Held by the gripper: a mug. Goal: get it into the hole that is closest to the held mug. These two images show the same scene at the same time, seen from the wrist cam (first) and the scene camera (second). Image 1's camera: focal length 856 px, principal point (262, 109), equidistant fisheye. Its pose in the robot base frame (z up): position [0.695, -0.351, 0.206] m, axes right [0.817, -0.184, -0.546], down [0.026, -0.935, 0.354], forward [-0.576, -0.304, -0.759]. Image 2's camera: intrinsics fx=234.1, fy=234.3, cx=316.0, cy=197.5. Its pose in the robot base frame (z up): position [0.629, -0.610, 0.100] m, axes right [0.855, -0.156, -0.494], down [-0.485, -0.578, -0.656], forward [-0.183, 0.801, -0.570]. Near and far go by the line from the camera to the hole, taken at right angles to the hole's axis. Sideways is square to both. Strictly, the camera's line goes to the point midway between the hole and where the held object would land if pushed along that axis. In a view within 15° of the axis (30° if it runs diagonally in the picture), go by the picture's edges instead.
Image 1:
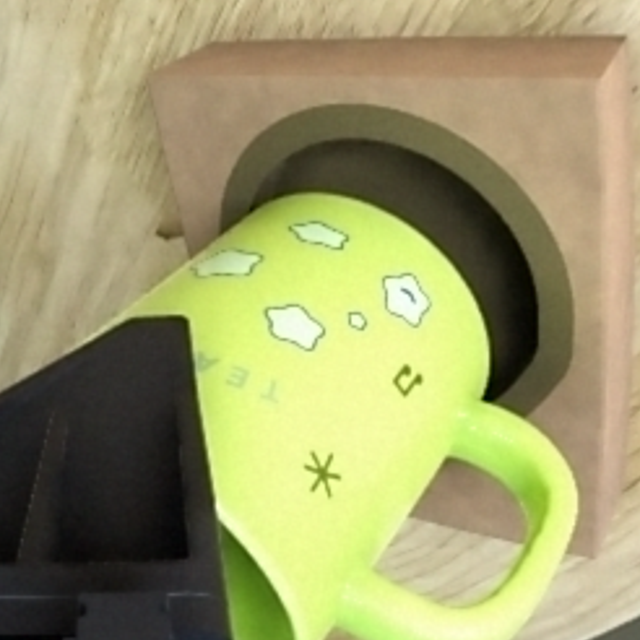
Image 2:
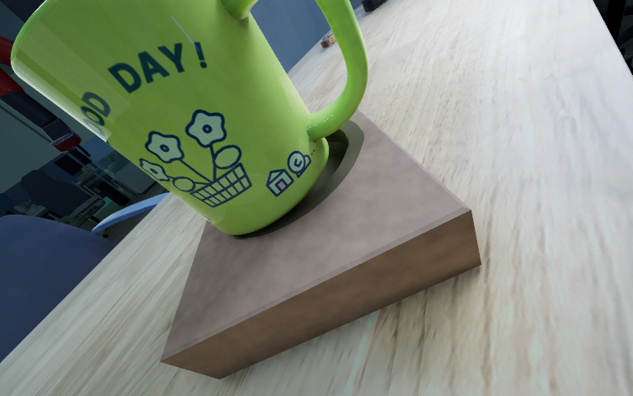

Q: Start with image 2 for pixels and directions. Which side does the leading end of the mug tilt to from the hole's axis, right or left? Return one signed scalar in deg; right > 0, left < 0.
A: 1
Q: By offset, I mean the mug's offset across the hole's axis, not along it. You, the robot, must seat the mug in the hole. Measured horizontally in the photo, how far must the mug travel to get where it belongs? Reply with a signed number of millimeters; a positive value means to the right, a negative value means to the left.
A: +12.1 mm
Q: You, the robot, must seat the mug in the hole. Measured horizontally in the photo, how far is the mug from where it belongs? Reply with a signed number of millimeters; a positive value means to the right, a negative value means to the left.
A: -12.1 mm
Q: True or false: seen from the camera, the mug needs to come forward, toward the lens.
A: False
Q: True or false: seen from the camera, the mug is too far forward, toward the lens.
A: True
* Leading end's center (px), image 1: (352, 323)
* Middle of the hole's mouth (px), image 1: (383, 290)
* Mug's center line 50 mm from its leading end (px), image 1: (251, 433)
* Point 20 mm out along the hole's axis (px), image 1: (348, 330)
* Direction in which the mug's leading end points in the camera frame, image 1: [0.55, -0.36, 0.75]
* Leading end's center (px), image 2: (272, 180)
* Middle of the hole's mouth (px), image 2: (286, 168)
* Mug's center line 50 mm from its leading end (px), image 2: (211, 112)
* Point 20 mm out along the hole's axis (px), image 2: (268, 145)
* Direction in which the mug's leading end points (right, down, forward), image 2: [0.50, 0.65, 0.57]
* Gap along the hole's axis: 3.1 mm
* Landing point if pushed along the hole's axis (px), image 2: (275, 184)
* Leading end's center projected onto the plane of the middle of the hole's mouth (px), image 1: (358, 317)
